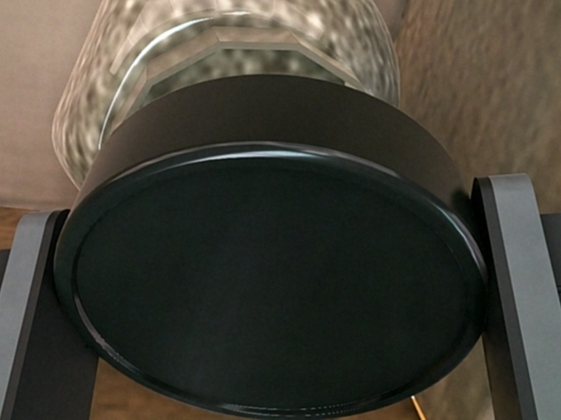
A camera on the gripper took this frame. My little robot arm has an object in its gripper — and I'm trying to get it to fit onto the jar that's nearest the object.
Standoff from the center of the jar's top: 23.2 mm

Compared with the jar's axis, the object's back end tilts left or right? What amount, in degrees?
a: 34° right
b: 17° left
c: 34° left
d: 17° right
b

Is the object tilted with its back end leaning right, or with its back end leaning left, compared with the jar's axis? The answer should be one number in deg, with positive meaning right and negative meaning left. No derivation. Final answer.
-17
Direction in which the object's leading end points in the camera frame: [0.08, -0.66, 0.75]

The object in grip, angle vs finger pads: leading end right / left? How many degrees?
1° left
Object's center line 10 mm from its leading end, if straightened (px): (284, 270)
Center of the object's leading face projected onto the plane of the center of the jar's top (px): (253, 179)
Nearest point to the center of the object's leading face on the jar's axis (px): (270, 238)
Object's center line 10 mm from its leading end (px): (269, 282)
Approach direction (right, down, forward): [-0.15, -0.44, 0.89]
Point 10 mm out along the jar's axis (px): (258, 202)
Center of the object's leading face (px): (273, 237)

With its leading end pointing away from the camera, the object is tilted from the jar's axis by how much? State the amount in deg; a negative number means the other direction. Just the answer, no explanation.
-11

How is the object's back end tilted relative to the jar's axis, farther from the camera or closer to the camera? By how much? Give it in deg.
11° farther
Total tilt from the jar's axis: 20°
